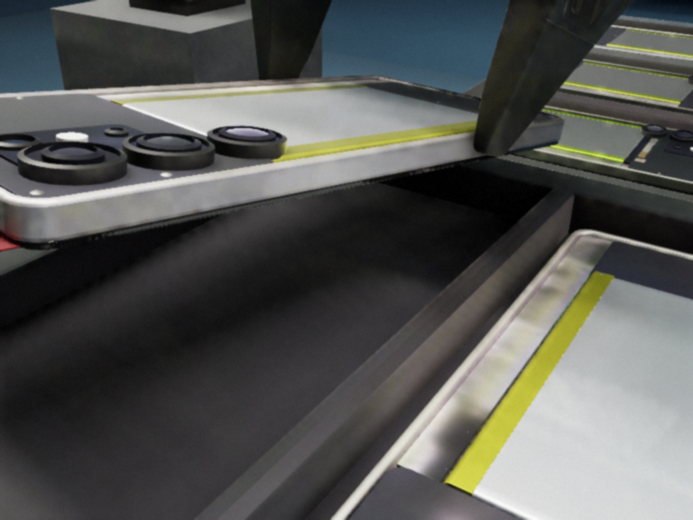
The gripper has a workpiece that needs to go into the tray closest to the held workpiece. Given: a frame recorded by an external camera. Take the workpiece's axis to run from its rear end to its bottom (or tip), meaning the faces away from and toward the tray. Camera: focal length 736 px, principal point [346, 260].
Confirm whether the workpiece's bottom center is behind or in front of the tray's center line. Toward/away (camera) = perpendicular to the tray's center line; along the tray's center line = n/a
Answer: Behind
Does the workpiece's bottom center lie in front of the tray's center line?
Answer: No
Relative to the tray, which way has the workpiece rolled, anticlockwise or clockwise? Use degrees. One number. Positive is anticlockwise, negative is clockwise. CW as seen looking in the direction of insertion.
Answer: -10
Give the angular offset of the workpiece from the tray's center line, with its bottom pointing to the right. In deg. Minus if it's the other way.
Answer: -6
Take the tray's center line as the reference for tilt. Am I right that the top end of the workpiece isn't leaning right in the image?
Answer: No
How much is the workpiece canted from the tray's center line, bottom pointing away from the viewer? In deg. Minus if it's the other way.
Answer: -6
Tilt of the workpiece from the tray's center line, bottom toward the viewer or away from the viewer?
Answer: Toward
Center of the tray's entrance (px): [254, 260]
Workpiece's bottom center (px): [268, 142]
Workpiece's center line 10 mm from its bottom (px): [271, 102]
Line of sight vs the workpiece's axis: 77 degrees
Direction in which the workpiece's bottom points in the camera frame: [-0.10, 0.92, 0.37]
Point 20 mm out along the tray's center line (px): [249, 187]
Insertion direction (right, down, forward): [-0.01, 0.88, 0.48]
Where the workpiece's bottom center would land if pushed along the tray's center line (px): [272, 234]
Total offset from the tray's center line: 14.6 mm
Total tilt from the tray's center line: 9 degrees
